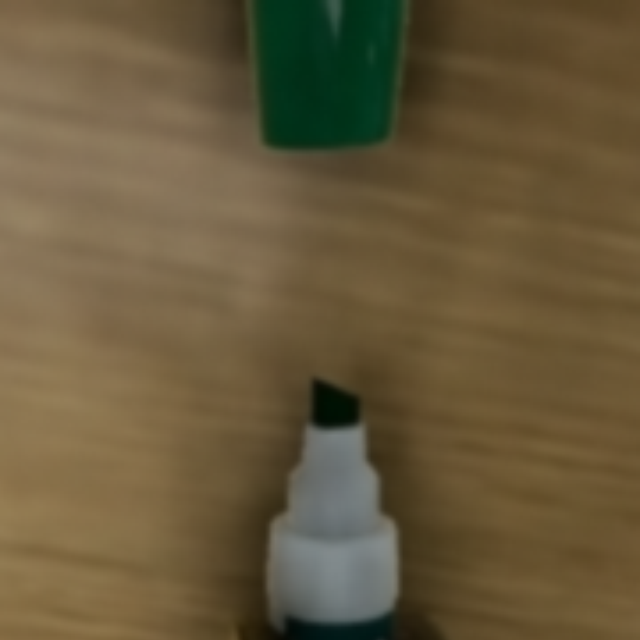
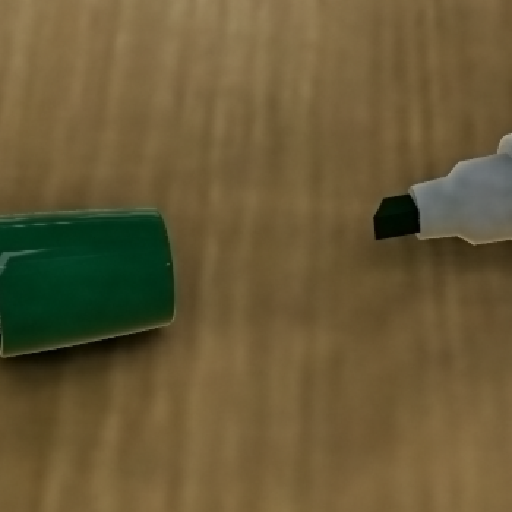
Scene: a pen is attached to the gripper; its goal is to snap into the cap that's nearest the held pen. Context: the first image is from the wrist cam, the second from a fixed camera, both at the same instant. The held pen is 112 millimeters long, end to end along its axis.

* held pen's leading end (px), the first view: [328, 377]
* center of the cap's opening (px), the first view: [325, 142]
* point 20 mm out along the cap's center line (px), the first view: [323, 310]
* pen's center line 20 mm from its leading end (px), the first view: [325, 529]
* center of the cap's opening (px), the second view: [164, 266]
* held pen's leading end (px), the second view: [371, 224]
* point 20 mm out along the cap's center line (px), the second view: [312, 247]
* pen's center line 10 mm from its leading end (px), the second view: [446, 210]
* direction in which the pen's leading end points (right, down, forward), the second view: [-0.98, 0.18, 0.03]
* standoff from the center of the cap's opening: 28 mm
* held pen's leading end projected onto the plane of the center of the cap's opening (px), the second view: [164, 249]
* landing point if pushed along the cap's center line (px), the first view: [331, 144]
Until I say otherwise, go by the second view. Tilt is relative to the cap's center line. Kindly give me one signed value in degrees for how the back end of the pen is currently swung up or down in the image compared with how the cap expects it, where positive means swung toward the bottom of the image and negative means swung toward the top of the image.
-3°
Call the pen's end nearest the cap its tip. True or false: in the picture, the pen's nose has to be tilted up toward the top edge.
True
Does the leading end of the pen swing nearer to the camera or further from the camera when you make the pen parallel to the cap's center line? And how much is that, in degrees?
nearer, 4°
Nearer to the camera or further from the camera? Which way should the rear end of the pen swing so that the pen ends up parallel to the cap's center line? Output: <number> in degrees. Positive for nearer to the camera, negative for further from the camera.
-4
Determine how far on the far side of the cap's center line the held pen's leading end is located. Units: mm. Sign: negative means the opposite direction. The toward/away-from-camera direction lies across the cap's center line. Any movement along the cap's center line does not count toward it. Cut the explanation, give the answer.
-2
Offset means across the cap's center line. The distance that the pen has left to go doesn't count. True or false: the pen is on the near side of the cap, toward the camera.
True
